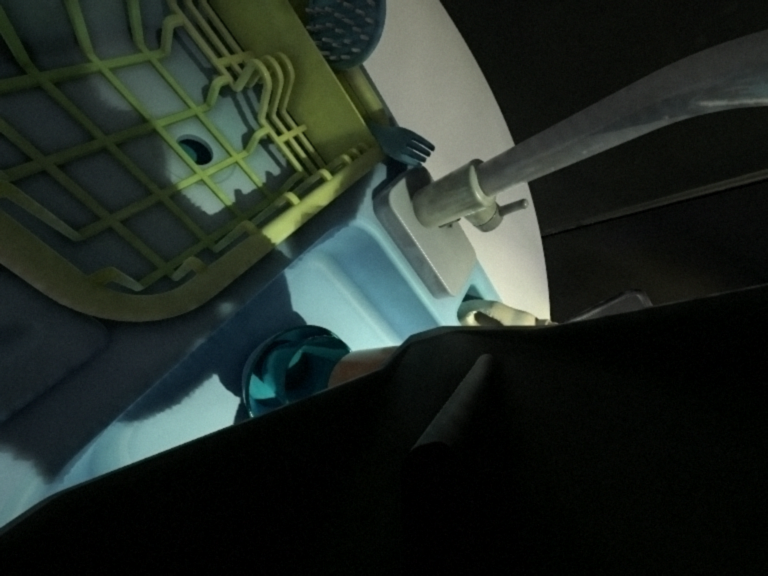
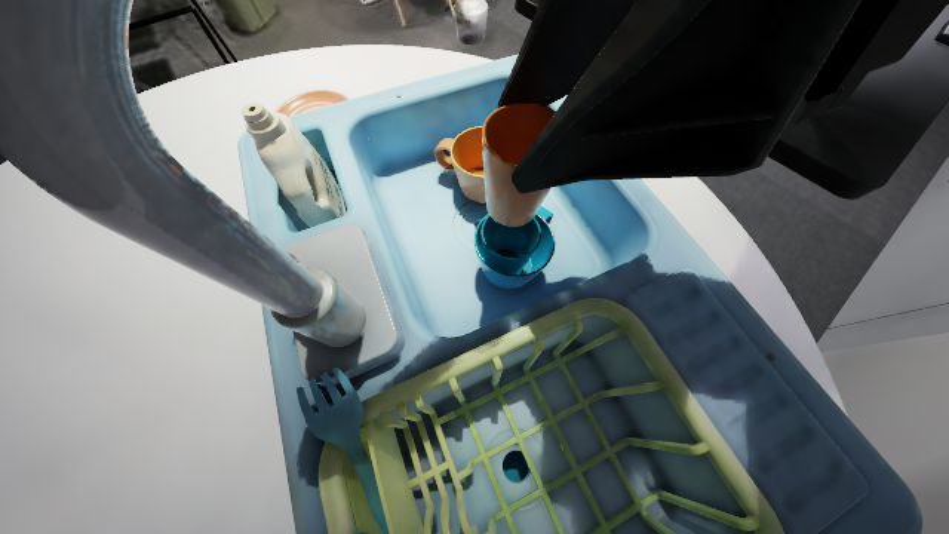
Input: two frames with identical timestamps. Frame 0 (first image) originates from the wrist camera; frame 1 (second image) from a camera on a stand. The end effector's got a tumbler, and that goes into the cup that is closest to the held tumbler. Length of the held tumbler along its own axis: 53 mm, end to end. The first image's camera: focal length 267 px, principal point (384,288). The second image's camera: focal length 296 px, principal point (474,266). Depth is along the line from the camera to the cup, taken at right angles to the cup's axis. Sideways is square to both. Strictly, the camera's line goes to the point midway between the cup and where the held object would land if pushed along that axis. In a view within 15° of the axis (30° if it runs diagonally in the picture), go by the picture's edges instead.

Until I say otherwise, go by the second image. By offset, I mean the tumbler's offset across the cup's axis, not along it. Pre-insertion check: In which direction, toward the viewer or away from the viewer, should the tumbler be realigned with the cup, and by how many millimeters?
Toward the viewer, 1 mm
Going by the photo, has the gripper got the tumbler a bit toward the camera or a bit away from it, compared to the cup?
A bit away from the camera, 1 mm.
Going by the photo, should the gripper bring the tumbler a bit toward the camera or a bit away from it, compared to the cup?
A bit toward the camera, 1 mm.
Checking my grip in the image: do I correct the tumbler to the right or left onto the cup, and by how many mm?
Right, 3 mm
